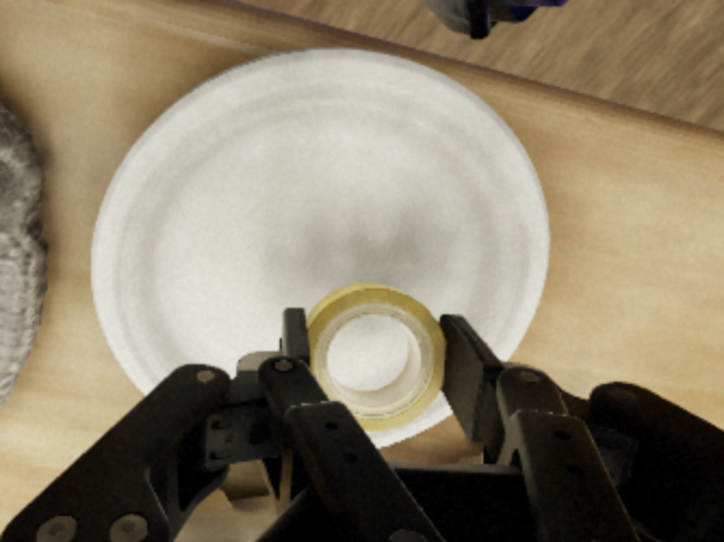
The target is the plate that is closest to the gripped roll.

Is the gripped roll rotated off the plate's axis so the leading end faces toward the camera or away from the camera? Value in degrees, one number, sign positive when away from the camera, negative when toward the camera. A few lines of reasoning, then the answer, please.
Leading end at (365, 349)
10 mm back along its center line: (371, 357)
If it were straight, that would be at (371, 367)
The difference has a component of 9.0 px toward the camera
At about 2.53 px/mm, that's 9.0 / 2.53 = 3.6 mm
Its tail end leans asin(3.6 / 10) = 21° that way, so its leading end points away from the camera
=> 21

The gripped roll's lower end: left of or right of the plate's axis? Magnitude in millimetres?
9.4 mm right

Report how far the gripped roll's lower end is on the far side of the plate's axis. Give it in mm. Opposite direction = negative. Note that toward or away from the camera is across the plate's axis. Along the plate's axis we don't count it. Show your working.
Leading end at (365, 349), plate at (320, 300)
Gap along the axis ≈ 10.1 mm
Pushed straight in, it lands at (359, 332)
Its miss has a component of 41.7 px away from the camera
Scale that way ≈ 2.45 px/mm
Offset = 41.7 / 2.45 = 17.0 mm
=> 17.0

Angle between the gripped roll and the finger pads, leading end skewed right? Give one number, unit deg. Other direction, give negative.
0

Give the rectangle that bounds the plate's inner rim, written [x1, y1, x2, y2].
[113, 83, 529, 449]

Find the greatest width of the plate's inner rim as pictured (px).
418

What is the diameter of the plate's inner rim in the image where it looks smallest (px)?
362

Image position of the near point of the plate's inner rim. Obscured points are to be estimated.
(256, 95)

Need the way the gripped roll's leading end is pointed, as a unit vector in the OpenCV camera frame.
[0.02, -0.12, 0.99]

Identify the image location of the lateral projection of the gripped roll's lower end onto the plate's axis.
(324, 315)
